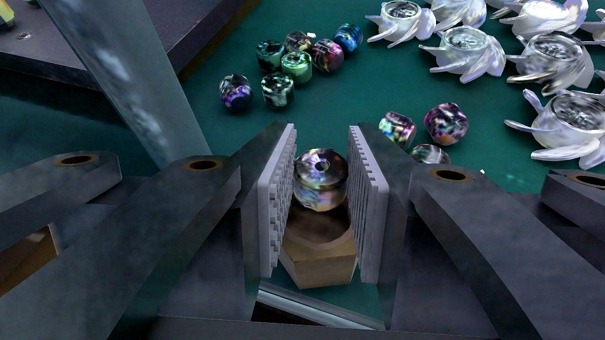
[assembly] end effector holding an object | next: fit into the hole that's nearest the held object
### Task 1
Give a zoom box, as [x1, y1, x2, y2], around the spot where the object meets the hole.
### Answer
[230, 120, 390, 280]
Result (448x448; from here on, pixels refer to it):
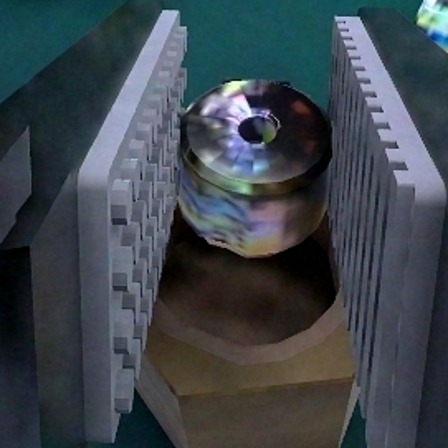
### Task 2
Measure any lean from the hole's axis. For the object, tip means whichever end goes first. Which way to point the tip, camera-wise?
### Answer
Away from the camera.
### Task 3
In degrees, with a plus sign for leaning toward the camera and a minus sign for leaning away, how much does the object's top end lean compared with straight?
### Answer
-6.3°
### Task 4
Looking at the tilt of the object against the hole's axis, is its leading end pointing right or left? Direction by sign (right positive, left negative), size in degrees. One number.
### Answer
-3.8
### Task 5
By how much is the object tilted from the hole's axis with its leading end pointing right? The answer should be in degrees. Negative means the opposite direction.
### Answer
-3.8
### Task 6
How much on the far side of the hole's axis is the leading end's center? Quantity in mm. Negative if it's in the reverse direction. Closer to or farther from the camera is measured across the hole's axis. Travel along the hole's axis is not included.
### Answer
5
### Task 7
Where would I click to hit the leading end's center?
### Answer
(249, 216)
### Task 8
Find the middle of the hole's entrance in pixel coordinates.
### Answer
(247, 254)
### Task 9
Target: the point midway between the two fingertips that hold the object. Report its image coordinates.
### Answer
(256, 102)
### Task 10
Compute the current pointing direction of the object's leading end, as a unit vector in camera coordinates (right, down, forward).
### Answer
[-0.01, 0.68, 0.73]
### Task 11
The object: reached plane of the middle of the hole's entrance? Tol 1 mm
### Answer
Yes
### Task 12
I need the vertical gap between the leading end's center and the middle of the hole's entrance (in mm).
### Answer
1 mm
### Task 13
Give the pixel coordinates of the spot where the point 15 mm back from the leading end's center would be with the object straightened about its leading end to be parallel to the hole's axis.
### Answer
(248, 150)
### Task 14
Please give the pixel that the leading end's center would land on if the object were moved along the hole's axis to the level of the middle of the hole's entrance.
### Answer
(249, 220)
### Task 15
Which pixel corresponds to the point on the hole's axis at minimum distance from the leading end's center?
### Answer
(247, 251)
